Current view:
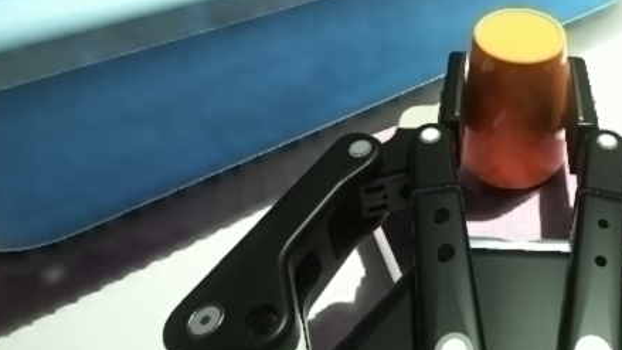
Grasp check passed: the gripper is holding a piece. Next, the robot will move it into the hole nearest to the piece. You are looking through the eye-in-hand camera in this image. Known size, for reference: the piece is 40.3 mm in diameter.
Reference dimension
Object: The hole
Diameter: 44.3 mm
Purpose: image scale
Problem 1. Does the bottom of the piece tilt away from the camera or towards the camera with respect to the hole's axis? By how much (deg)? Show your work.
If it were straight, the piece would be seen about 43° from end-on
It's seen about 42° from end-on
Its top leans 43 - 42 = 1° towards the camera, so its bottom points away from the camera
Final answer: 1 degree away
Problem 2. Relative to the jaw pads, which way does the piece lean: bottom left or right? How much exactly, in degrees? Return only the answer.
0 degrees
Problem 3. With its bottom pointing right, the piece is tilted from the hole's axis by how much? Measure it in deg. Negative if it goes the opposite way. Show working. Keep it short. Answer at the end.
Bottom at (512, 145)
50 mm back along its center line: (519, 40)
If it were straight, that would be at (518, 37)
The difference has a component of 1.7 px right
At about 3.01 px/mm, that's 1.7 / 3.01 = 0.6 mm
Its top leans asin(0.6 / 50) = 1° that way, so its bottom points left
Final answer: -1
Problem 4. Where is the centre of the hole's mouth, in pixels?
(501, 150)
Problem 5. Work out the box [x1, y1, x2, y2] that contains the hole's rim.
[444, 110, 558, 198]
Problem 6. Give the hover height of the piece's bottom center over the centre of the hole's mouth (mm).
3.1
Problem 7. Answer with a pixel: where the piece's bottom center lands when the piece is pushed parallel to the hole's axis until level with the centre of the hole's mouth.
(511, 150)
